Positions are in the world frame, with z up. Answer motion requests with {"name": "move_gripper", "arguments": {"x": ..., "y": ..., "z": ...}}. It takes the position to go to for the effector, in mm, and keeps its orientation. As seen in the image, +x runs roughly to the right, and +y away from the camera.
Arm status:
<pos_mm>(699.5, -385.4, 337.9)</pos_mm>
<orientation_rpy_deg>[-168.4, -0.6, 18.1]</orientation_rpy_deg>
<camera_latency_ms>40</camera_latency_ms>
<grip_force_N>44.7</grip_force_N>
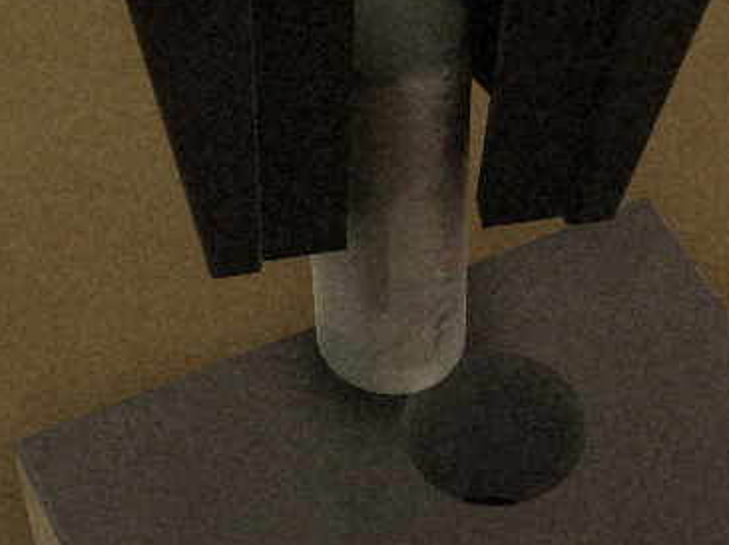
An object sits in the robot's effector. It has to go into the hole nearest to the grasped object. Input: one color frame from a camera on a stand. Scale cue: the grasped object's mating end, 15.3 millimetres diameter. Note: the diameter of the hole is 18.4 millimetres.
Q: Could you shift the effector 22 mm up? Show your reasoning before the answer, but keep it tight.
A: Now at (699.5, -385.4, 337.9)
Move by (0.0, 0.0, 22.0)
x: 699.5 + 0.0 = 699.5
y: -385.4 + 0.0 = -385.4
z: 337.9 + 22.0 = 359.9
Final answer: {"name": "move_gripper", "arguments": {"x": 699.5, "y": -385.4, "z": 359.9}}
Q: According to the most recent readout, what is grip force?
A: 44.7 N
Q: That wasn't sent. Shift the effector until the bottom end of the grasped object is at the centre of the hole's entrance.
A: {"name": "move_gripper", "arguments": {"x": 710.8, "y": -392.0, "z": 334.9}}
